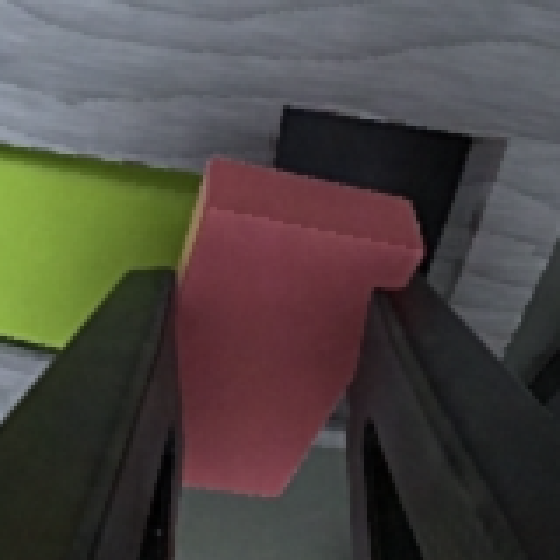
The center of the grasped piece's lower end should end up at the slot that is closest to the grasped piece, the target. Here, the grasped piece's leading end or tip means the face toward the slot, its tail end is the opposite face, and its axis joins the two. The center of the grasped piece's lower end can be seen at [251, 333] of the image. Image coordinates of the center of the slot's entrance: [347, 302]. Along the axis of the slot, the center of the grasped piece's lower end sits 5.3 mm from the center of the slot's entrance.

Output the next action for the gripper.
Tilt the grasped piece's tail end 5° to the left and 3° toward the viewer, pivoting on its leading end. Twist it 8° anticlockwise, as seen from its tail end. Shift the grasped piece 10 mm to the right. Then guide it straight in.
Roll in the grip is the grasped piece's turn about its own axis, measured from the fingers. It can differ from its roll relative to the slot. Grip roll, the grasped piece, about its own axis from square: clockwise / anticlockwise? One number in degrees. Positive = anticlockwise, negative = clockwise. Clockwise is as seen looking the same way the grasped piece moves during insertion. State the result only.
-14
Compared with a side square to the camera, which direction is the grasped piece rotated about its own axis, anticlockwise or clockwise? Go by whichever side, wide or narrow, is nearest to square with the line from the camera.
clockwise
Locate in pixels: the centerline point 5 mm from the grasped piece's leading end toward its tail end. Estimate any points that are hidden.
[251, 369]
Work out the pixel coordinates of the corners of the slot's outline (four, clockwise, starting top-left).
[279, 104], [505, 140], [391, 432], [228, 414]
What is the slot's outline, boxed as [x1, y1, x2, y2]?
[228, 104, 505, 432]
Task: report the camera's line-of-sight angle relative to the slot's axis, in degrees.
43°
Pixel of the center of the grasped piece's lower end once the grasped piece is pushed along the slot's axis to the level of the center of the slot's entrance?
[254, 300]
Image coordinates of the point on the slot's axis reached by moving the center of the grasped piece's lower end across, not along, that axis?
[348, 335]
